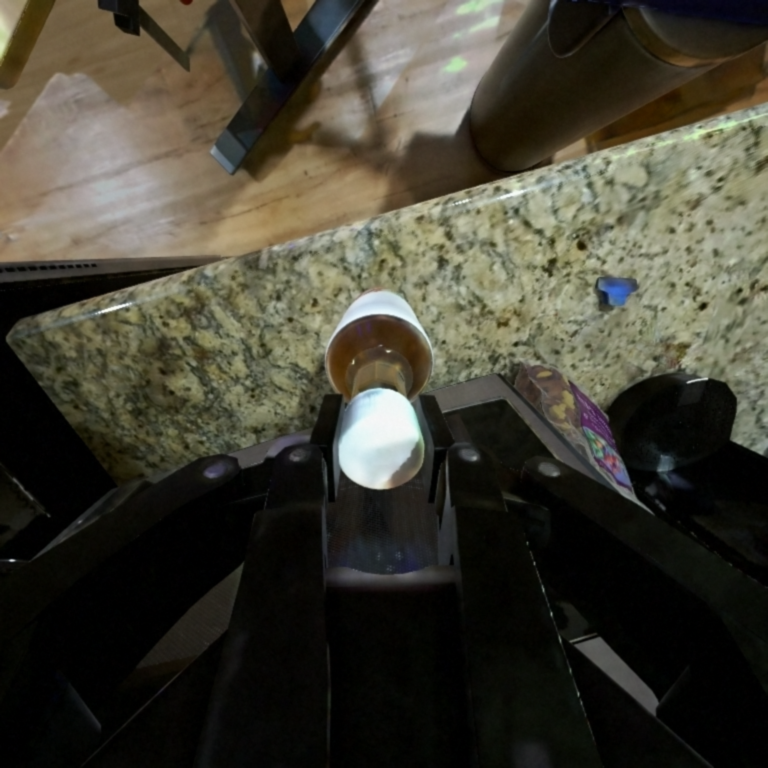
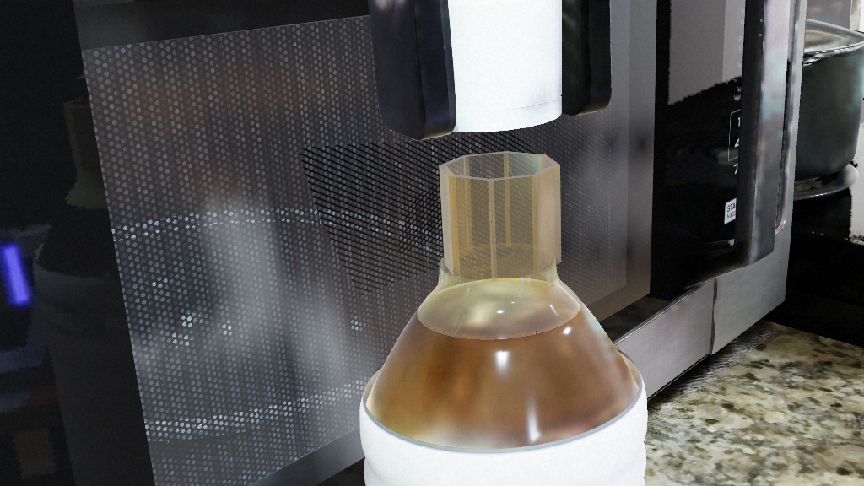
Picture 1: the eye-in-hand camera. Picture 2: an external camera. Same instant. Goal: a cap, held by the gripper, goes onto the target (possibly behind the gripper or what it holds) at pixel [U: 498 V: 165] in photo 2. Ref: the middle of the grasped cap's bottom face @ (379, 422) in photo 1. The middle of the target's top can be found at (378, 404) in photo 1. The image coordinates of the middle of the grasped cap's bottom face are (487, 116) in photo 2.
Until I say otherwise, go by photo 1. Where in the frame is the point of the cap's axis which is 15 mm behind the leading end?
(380, 442)
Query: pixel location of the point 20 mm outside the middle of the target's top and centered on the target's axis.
(378, 428)
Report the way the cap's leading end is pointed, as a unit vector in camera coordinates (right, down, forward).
[-0.03, -0.39, 0.92]
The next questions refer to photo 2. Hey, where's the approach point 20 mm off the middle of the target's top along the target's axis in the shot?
(495, 68)
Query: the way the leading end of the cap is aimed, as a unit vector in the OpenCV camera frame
[0.07, 0.94, 0.33]
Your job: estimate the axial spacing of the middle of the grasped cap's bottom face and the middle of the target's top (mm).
10
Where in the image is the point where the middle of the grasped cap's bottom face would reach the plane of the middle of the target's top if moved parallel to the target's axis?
(489, 162)
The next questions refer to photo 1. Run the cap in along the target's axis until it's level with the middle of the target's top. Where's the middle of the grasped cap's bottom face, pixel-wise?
(379, 410)
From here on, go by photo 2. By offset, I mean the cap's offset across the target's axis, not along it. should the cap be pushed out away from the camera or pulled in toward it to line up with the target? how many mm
pulled in toward the camera, 3 mm
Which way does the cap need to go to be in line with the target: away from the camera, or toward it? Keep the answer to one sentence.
It needs to go toward the camera.
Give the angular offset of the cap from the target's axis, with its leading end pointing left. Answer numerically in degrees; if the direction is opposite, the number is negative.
-1
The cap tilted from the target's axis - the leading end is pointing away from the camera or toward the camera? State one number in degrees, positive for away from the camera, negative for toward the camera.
+1
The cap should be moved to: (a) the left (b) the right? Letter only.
b
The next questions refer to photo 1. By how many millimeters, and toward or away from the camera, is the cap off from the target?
3 mm away from the camera.
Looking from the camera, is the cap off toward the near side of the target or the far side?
Far side
